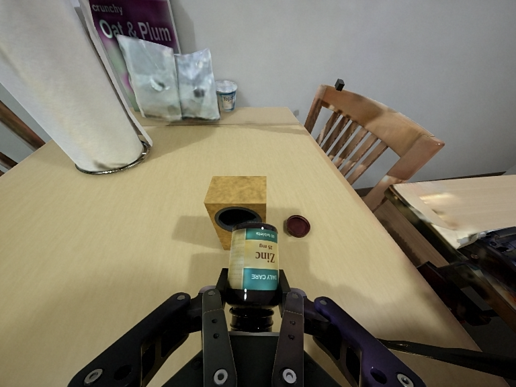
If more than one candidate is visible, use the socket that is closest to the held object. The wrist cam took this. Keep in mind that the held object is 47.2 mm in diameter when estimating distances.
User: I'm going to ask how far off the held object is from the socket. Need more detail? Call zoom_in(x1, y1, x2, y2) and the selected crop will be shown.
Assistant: zoom_in(130, 160, 350, 380)
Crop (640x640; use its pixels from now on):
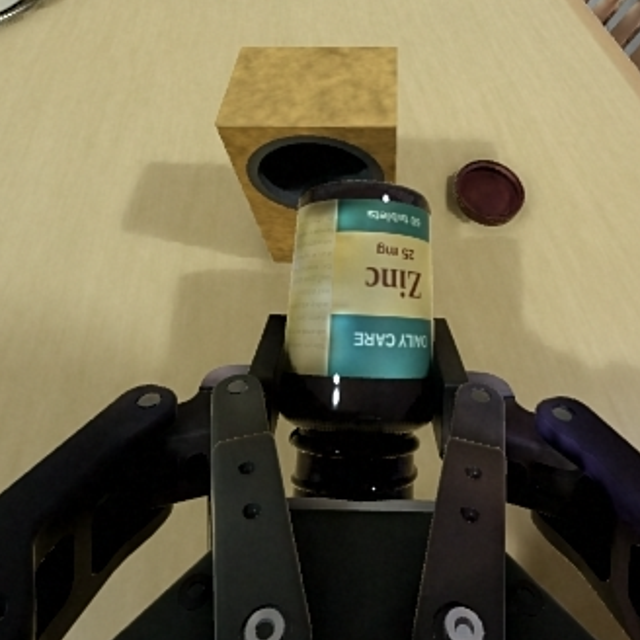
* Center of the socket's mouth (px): [315, 178]
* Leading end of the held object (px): [364, 197]
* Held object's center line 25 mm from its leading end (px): [362, 270]
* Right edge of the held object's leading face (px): [426, 201]
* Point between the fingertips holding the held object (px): [358, 341]
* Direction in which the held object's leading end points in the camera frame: [0.03, -0.88, 0.47]
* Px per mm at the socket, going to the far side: 1.3
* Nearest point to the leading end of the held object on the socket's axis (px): [310, 216]
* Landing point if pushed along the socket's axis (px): [367, 158]
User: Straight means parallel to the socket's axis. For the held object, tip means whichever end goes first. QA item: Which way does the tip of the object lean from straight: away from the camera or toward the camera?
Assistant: The tip leans 16° toward the camera.
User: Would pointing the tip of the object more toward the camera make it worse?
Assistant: Yes
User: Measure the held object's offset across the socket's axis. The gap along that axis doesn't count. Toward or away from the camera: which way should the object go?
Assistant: Away from the camera
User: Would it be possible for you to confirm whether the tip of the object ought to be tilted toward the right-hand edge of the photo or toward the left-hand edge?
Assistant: It ought to be tilted toward the right-hand edge.
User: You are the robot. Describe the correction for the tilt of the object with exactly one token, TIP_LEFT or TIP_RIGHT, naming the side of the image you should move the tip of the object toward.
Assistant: TIP_RIGHT
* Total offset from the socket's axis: 26.2 mm
